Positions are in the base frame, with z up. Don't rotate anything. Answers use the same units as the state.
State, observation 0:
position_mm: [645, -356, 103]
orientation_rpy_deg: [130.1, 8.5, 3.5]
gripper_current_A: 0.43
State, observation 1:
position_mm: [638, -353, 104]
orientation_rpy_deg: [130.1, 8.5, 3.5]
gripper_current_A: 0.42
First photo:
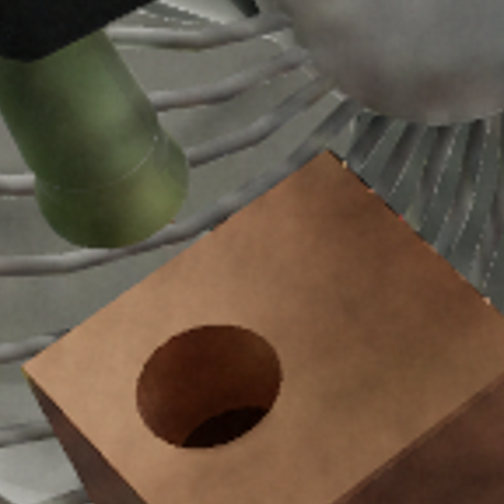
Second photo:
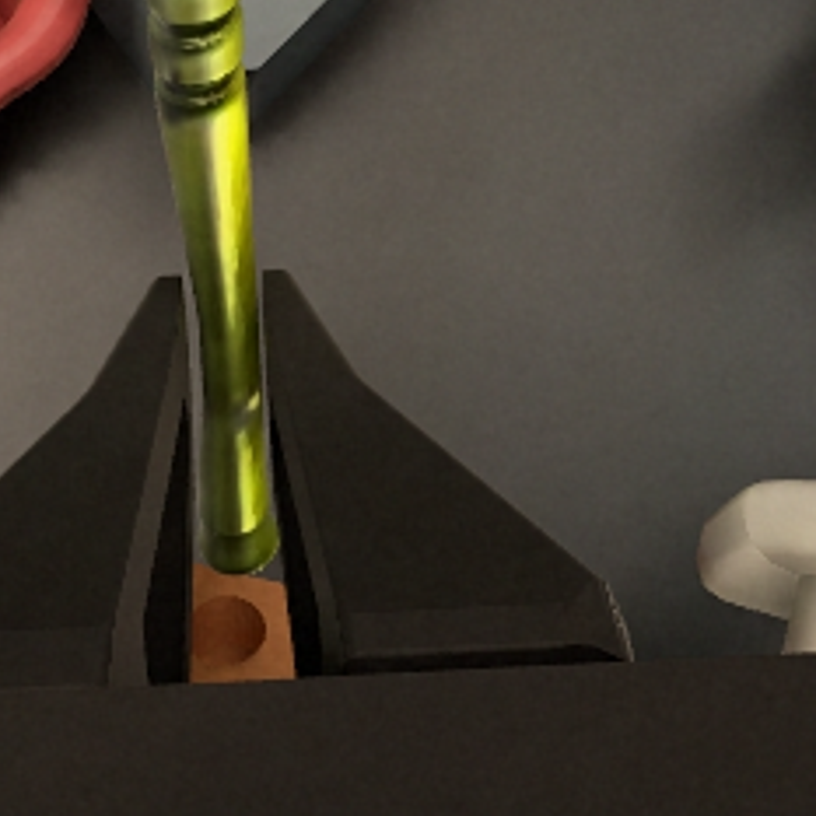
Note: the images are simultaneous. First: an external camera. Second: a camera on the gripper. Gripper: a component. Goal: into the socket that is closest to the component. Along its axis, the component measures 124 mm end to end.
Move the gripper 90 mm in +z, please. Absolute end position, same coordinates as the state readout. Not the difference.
[638, -353, 194]
